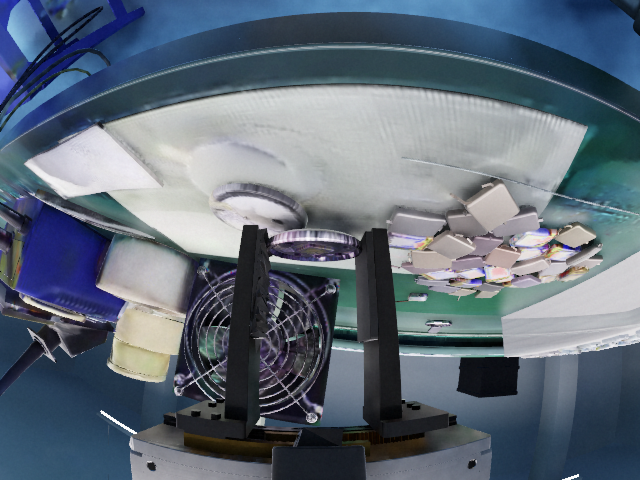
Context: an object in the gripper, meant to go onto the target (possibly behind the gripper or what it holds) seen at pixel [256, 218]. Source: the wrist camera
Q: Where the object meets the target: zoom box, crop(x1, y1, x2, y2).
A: crop(150, 60, 490, 400)
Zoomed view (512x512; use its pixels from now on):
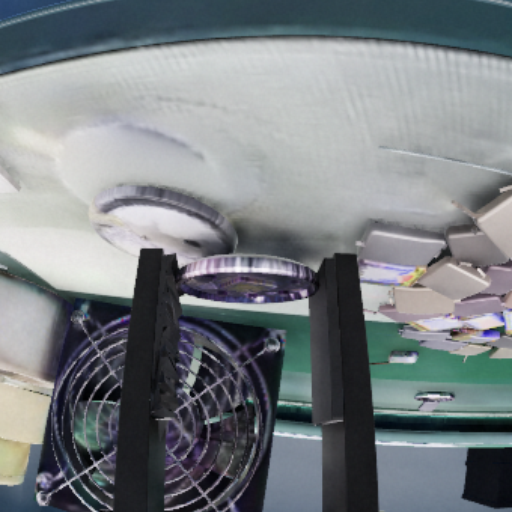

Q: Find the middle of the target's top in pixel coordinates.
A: [159, 238]

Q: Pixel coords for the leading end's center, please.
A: [247, 269]

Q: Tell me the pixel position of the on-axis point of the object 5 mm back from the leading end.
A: [247, 285]

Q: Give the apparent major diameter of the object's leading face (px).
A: 129

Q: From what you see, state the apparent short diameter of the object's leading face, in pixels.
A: 35

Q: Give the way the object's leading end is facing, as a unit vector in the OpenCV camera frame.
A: [0.02, -0.96, 0.26]

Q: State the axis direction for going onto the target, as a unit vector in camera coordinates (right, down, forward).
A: [0.14, -0.91, 0.38]

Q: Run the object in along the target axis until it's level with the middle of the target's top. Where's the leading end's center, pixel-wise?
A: [251, 247]

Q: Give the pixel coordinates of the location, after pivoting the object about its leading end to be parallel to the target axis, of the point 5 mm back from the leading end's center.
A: [245, 284]

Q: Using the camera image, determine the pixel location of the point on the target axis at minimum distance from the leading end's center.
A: [154, 259]

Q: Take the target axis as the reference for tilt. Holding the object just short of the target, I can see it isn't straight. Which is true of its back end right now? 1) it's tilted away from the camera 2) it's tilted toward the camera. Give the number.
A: 1

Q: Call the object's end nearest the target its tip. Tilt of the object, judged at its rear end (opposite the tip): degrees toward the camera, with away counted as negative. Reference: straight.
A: -6°

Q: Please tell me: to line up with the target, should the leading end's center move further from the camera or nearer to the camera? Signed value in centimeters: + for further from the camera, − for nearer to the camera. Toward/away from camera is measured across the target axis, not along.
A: +0.74

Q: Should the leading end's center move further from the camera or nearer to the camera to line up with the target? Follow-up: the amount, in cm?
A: 0.74 cm further

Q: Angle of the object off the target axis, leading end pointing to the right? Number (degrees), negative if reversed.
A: -8

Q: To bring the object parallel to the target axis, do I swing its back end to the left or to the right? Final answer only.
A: Left

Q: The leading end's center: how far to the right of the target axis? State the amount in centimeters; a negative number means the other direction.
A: +2.93

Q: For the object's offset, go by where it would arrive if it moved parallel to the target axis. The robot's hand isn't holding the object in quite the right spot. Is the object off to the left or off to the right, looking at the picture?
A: It's off to the right.
